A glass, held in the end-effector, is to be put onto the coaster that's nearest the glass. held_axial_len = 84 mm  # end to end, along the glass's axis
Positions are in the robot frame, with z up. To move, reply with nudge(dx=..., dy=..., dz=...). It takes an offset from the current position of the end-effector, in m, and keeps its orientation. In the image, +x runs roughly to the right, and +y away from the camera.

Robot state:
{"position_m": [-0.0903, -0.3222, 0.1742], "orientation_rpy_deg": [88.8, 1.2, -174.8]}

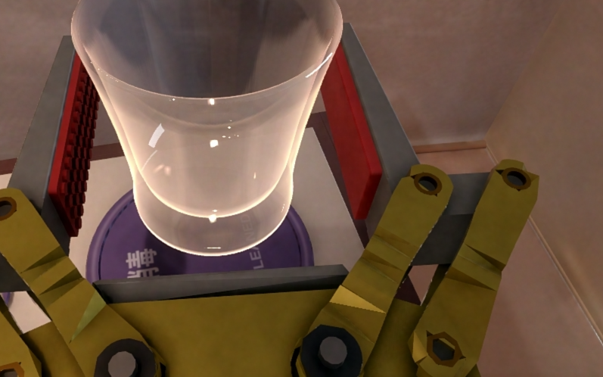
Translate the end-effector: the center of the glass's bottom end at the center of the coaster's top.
nudge(dx=-0.0041, dy=-0.0219, dz=-0.0145)
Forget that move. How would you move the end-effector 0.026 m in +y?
nudge(dx=0.0000, dy=0.0260, dz=0.0000)
